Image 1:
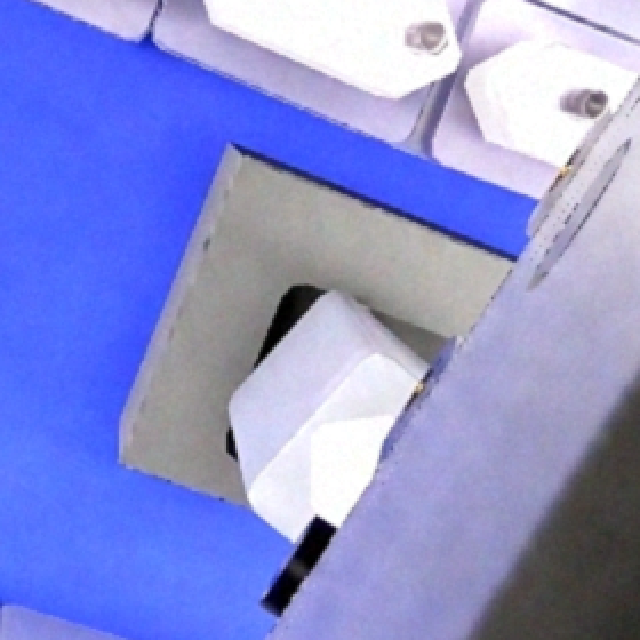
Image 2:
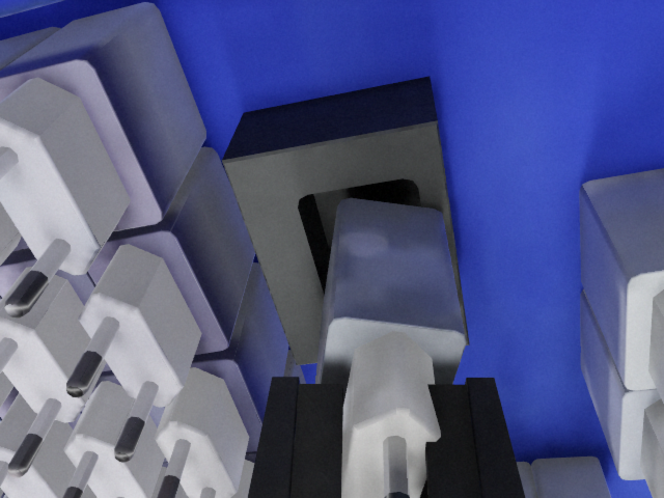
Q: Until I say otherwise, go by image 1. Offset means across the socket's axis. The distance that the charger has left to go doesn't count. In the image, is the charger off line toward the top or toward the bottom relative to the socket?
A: Toward the bottom
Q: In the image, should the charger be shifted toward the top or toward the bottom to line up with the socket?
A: Toward the top
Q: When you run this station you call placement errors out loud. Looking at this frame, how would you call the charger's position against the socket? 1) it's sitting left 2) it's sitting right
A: 1
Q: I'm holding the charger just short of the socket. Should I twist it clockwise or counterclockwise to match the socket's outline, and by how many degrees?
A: Counterclockwise, 20 degrees.
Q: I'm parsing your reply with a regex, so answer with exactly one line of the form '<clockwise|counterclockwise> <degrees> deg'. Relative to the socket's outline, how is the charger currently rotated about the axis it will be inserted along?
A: clockwise 20 deg
